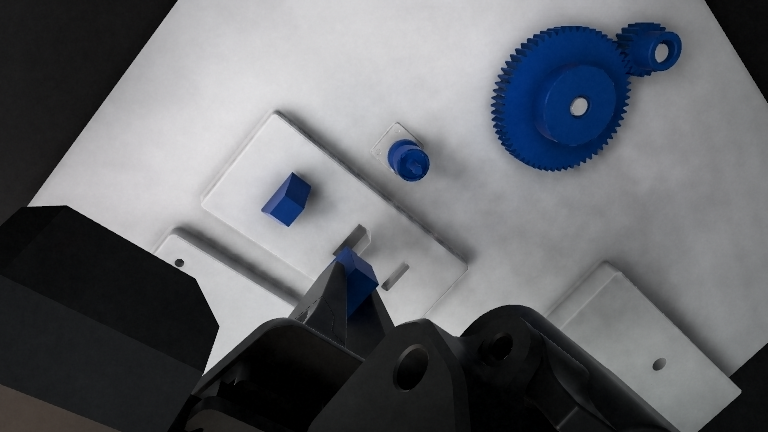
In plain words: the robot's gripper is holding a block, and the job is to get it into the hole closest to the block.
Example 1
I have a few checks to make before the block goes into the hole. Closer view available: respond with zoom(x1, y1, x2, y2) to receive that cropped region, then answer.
zoom(300, 190, 410, 300)
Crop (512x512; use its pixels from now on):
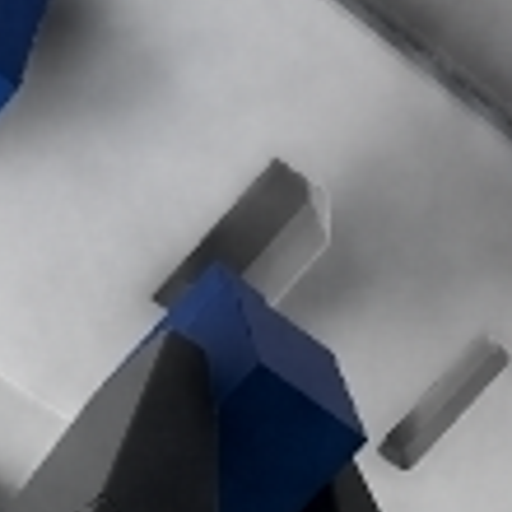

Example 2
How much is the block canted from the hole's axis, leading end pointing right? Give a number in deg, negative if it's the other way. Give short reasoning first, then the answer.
Leading end at (190, 347)
20 mm back along its center line: (221, 458)
If it were straight, that would be at (218, 457)
The difference has a component of 2.3 px right
At about 11.86 px/mm, that's 2.3 / 11.86 = 0.2 mm
Its rear end leans asin(0.2 / 20) = 1° that way, so its leading end points left
=> -1

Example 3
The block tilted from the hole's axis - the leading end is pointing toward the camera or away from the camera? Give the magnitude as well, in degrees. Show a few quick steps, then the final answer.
If it were straight, the block would be seen about 29° from end-on
It's seen about 29° from end-on
Its rear end leans 29 - 29 = 0°
=> 0°

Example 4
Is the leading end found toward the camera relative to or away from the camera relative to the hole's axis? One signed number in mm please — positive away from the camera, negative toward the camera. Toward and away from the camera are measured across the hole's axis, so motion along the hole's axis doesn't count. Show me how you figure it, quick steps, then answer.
Leading end at (190, 347), hole at (251, 256)
Gap along the axis ≈ 9.5 mm
Pushed straight in, it lands at (178, 302)
Its miss has a component of 22.6 px away from the camera
Scale that way ≈ 9.19 px/mm
Offset = 22.6 / 9.19 = 2.5 mm
=> 2.5

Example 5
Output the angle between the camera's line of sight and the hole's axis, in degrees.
27°

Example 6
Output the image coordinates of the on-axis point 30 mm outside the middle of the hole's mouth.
(303, 407)

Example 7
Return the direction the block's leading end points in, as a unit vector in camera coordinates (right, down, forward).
[-0.22, -0.38, 0.90]

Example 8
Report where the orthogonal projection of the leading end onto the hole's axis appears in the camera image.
(266, 299)
